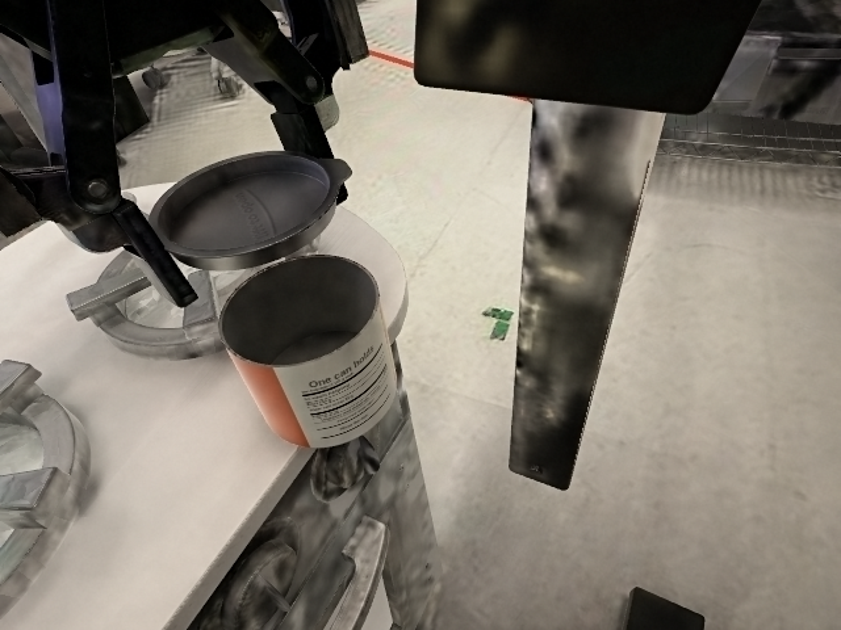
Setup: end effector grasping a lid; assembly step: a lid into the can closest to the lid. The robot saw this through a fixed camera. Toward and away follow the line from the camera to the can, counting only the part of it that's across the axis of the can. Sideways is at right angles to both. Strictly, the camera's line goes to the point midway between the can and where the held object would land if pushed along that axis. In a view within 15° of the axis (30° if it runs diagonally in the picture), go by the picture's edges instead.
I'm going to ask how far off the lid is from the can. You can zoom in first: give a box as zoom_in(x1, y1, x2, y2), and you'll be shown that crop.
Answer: zoom_in(90, 150, 410, 470)
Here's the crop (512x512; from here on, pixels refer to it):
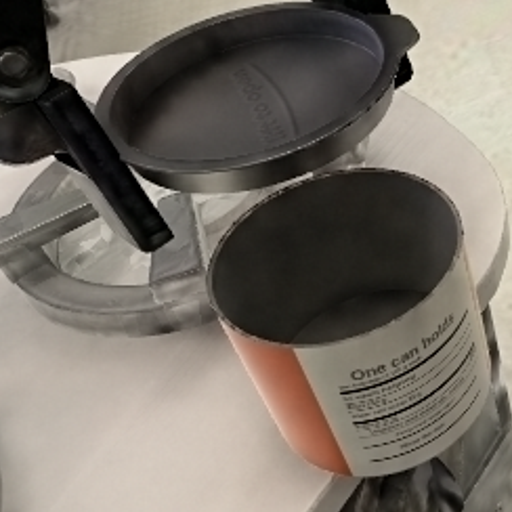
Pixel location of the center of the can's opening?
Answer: (336, 249)
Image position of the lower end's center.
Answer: (261, 106)
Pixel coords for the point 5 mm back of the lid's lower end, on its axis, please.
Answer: (253, 87)
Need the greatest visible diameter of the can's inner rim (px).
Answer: 254 px
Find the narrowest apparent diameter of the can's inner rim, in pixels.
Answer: 160 px
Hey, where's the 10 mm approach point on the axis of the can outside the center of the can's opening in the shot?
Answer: (324, 219)
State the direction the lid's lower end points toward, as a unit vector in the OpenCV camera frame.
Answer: [0.10, 0.70, 0.71]
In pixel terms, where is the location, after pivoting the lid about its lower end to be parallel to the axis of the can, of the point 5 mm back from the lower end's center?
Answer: (253, 87)
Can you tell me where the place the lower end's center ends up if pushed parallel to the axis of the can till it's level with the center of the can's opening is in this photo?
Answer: (310, 232)
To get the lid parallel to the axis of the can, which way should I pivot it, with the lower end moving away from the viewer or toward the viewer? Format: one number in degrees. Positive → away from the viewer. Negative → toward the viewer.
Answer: -1
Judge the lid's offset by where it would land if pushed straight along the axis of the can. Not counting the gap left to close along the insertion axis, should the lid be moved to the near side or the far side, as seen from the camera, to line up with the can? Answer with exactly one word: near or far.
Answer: near
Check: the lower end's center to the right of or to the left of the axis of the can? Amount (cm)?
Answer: Left, 0.43 cm
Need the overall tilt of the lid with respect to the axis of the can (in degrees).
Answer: 1°
